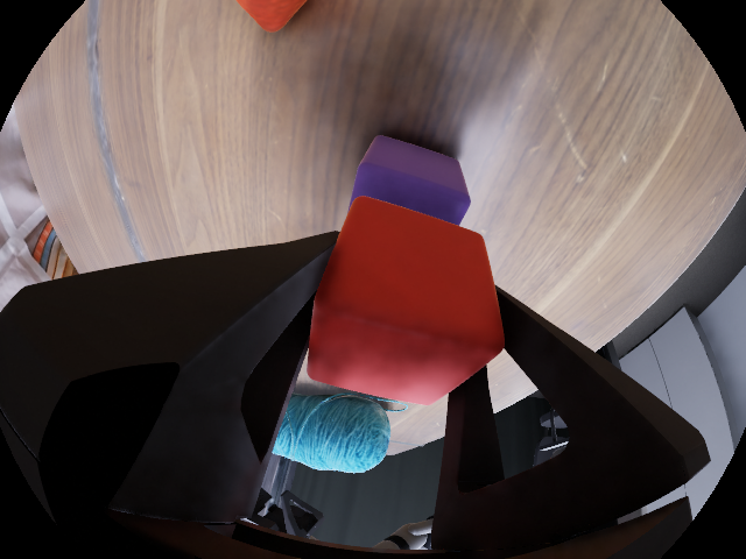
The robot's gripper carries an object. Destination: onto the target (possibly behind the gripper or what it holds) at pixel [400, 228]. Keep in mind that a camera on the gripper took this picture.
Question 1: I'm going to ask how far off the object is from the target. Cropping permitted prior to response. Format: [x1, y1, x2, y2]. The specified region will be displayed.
[150, 50, 500, 400]
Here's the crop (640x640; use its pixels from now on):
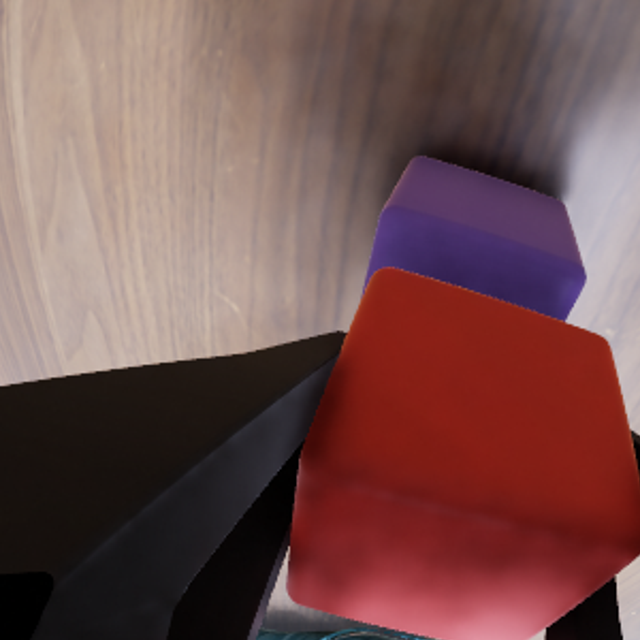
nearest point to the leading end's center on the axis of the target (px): [451, 371]
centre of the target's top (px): [457, 327]
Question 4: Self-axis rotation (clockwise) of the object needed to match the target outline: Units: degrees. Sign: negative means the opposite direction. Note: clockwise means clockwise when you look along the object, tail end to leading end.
-1
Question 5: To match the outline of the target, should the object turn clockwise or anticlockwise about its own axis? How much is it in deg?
anticlockwise, 1°
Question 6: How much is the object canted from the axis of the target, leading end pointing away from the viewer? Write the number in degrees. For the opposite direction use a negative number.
0
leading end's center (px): [462, 383]
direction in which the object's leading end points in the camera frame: [0.15, -0.71, 0.69]
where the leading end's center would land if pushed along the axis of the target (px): [467, 339]
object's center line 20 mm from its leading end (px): [453, 466]
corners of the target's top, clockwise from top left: [382, 211], [589, 278], [513, 419], [346, 371]
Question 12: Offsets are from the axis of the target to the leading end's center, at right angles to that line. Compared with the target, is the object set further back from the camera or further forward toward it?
Further back
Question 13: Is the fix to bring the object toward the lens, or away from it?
Toward the lens, 3 mm.
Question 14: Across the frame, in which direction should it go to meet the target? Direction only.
left
